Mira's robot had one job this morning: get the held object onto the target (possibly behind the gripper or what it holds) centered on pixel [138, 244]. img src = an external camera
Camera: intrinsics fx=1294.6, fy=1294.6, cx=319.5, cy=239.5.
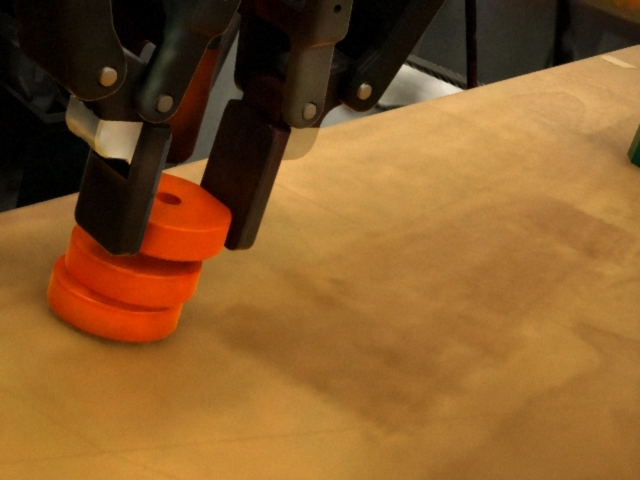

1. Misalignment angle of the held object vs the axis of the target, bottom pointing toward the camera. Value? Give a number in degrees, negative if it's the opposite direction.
-1
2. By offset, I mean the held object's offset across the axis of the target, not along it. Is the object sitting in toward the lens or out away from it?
in
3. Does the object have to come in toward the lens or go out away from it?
out
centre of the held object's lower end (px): (157, 230)
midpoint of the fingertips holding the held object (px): (163, 238)
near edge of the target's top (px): (130, 271)
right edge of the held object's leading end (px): (222, 248)
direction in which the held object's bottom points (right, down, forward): [-0.30, 0.88, 0.37]
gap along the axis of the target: 0.65 cm
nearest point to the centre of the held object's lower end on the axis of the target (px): (144, 223)
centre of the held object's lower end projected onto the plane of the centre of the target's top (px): (151, 251)
